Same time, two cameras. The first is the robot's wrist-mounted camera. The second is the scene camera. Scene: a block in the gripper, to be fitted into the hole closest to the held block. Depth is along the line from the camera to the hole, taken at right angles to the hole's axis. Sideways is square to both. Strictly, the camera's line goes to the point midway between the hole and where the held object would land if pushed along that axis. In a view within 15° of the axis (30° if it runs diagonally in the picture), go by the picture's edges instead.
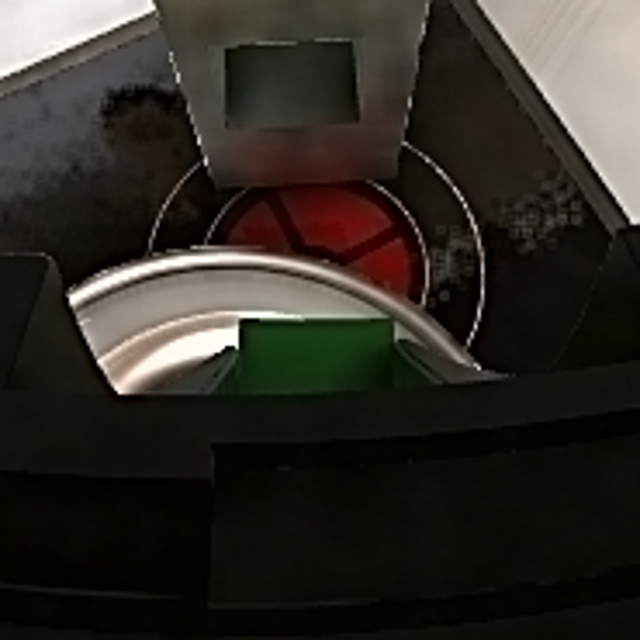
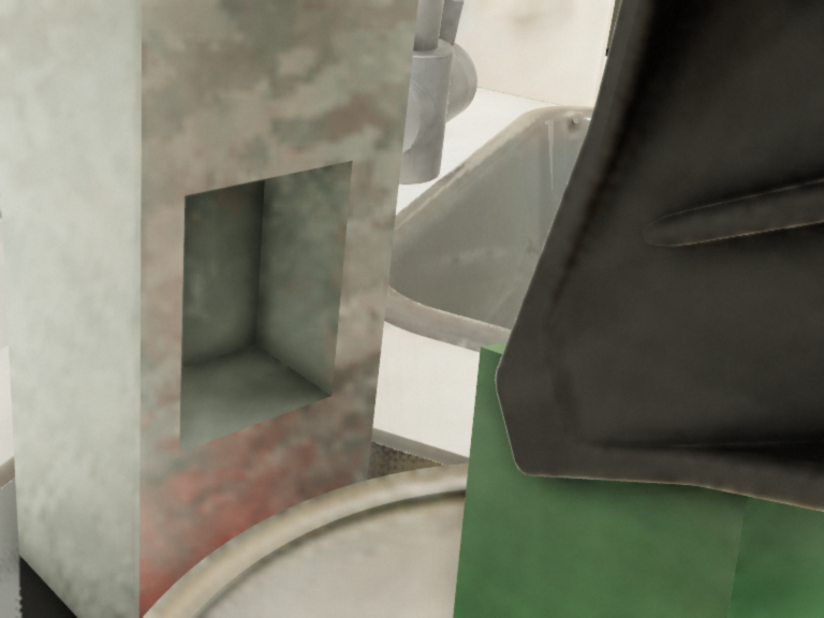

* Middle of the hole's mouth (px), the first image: (289,88)
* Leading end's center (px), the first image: (305,354)
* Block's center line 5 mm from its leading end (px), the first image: (306,378)
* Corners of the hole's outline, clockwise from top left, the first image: (205,46), (366,36), (360,122), (226,130)
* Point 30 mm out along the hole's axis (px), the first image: (297,222)
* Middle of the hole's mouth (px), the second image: (266,306)
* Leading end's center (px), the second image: (536,478)
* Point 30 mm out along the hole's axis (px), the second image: (393,388)
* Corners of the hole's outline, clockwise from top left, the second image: (184,195), (352,160), (331,395), (179,452)
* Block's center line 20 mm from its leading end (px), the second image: (665,534)
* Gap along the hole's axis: 0.0571 m
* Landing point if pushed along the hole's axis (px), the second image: (267,305)
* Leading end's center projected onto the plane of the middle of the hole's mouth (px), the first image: (291,88)
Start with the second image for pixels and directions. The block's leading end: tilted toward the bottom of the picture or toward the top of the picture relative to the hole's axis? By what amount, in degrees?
7° down
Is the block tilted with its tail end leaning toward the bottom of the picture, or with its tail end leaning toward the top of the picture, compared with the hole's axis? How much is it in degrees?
7° up
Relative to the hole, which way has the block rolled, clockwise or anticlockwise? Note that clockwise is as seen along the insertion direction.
Clockwise
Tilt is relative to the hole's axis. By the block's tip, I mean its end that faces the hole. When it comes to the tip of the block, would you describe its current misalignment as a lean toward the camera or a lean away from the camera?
Away
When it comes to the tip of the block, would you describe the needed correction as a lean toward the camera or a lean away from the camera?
Toward
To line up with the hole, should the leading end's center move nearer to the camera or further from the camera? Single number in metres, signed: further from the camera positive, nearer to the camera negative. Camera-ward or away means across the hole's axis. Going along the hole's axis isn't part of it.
-0.0001
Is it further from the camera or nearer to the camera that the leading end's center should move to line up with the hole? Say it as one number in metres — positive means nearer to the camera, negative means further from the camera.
0.0001
